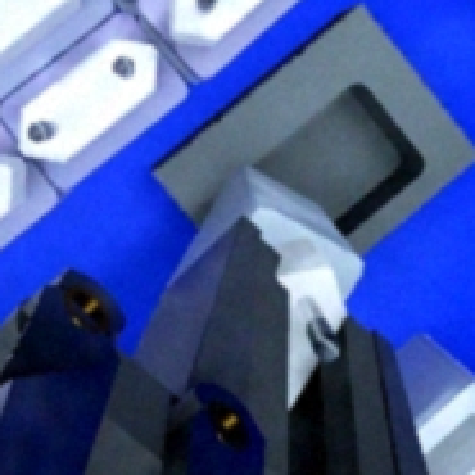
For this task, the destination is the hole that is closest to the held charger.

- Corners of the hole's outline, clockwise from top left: [231, 183], [359, 77], [430, 166], [303, 272]
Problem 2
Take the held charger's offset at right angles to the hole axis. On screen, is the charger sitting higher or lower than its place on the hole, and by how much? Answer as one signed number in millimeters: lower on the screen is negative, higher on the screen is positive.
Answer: -18.2 mm
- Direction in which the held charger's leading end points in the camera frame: [-0.07, -0.13, 0.99]
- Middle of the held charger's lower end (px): [244, 251]
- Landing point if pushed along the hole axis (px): [243, 249]
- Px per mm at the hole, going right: 4.0
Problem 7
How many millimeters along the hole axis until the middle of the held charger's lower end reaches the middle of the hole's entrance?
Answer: Hard to tell when looking along the axis: roughly 0 to 5 mm. A look from the side would help.
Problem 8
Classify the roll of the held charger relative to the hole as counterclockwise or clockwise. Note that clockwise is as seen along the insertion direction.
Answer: Counterclockwise
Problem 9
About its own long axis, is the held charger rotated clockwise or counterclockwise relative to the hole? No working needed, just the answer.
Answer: Counterclockwise
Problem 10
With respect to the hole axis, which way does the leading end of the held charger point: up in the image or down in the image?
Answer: Up
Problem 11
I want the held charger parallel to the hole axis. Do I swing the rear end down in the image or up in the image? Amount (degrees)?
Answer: Up, 7 degrees
